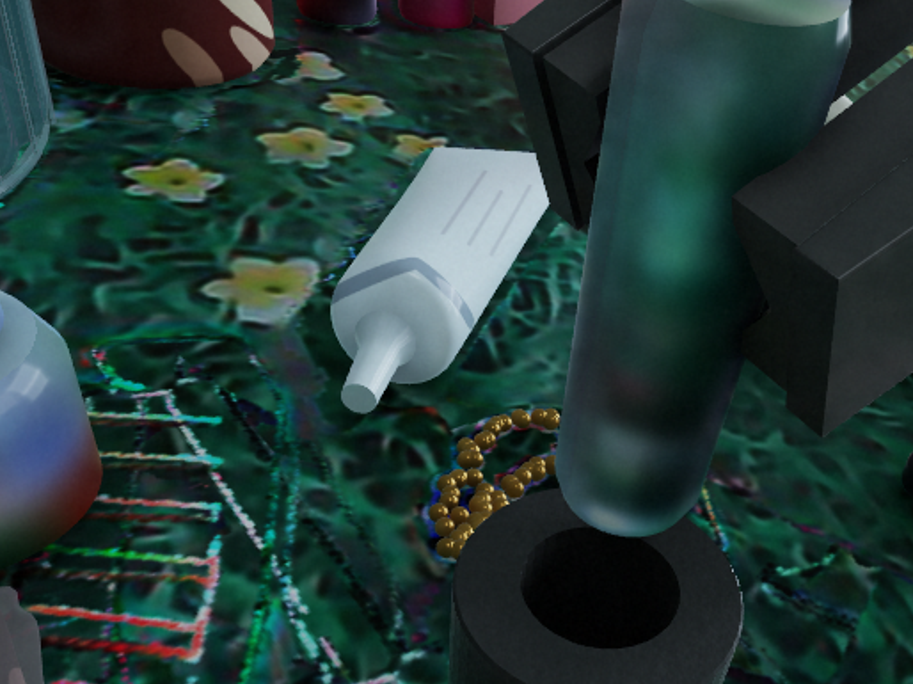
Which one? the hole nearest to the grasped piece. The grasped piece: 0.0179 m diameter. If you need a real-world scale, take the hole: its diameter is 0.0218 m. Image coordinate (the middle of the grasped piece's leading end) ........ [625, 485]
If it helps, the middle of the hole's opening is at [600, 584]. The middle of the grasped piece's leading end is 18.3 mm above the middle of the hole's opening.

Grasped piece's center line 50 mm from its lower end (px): [719, 92]
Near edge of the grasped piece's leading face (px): [614, 538]
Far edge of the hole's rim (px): [612, 528]
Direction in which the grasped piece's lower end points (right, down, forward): [-0.15, 0.64, 0.76]
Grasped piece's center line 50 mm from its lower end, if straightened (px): [713, 61]
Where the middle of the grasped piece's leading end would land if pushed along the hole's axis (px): [604, 584]
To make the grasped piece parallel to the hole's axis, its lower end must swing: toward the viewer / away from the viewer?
Toward
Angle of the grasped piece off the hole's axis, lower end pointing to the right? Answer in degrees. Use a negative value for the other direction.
-1.1
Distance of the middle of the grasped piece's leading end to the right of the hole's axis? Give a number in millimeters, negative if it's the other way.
0.5
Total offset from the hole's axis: 0.5 mm
